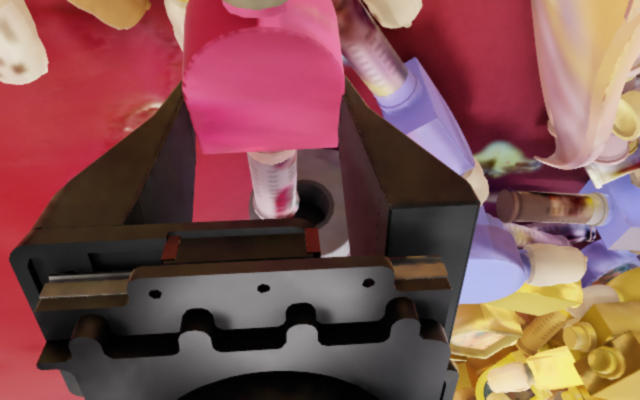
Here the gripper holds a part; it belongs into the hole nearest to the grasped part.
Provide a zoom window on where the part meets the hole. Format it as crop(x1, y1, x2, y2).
crop(210, 80, 410, 280)
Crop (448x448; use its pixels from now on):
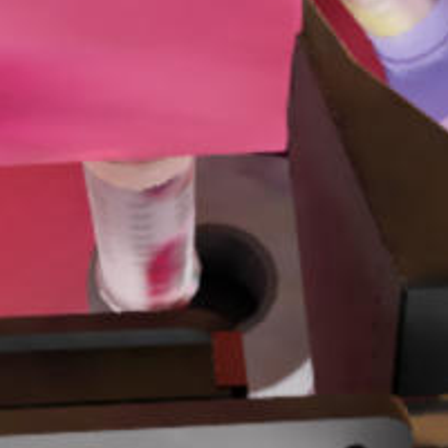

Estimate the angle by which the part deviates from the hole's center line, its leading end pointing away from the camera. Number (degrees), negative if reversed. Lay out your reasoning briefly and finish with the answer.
Leading end at (148,275)
50 mm back along its center line: (138,162)
If it were straight, that would be at (140,161)
The difference has a component of 1.2 px towards the camera
At about 4.63 px/mm, that's 1.2 / 4.63 = 0.3 mm
Its tail end leans asin(0.3 / 50) = 0° that way
Answer: 0

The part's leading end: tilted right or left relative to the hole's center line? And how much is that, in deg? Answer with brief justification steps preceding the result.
Leading end at (148,275)
50 mm back along its center line: (138,162)
If it were straight, that would be at (140,161)
The difference has a component of 2.0 px left
At about 5.39 px/mm, that's 2.0 / 5.39 = 0.4 mm
Its tail end leans asin(0.4 / 50) = 0° that way
Answer: 0°

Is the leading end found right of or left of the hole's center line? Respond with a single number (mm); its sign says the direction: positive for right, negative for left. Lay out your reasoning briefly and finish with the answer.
Leading end at (148,275), hole at (213,280)
Gap along the axis ≈ 1.2 mm
Pushed straight in, it lands at (148,277)
Its miss has a component of 65.0 px left
Scale that way ≈ 4.42 px/mm
Offset = 65.0 / 4.42 = 14.7 mm
Answer: -14.7

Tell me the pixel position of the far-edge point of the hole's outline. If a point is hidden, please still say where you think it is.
(212,232)

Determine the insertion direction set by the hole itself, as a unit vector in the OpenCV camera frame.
[-0.05, 0.43, 0.90]

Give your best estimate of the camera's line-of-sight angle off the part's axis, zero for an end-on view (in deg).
25°

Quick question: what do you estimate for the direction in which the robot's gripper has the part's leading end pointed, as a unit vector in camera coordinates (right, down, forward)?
[-0.04, 0.43, 0.90]
